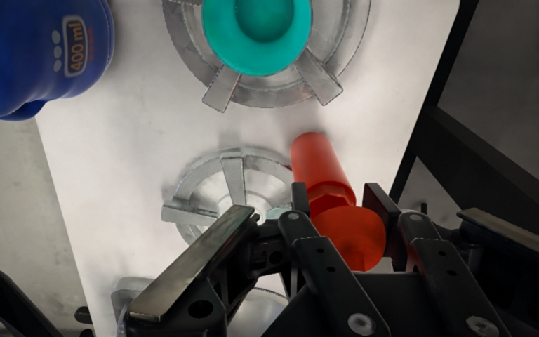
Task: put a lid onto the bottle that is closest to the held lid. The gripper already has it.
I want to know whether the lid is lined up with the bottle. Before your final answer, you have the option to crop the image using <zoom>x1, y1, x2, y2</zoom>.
<zoom>230, 140, 420, 330</zoom>
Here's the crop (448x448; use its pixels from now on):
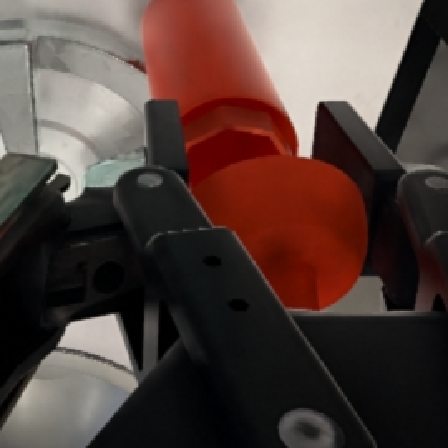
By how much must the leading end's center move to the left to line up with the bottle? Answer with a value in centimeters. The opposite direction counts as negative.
+0.5
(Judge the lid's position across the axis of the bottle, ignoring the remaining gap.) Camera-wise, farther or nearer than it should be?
Nearer
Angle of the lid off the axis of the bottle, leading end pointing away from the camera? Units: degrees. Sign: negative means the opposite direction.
-8
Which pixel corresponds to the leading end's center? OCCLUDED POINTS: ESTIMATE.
(268, 220)
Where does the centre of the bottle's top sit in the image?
(232, 173)
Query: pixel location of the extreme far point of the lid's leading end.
(279, 276)
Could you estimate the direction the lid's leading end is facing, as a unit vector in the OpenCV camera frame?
[0.01, -0.61, 0.79]
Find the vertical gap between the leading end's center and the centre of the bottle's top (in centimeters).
3.5 cm
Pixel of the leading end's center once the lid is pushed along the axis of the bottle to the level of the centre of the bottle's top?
(242, 119)
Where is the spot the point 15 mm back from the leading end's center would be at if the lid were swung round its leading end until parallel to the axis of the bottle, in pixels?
(282, 279)
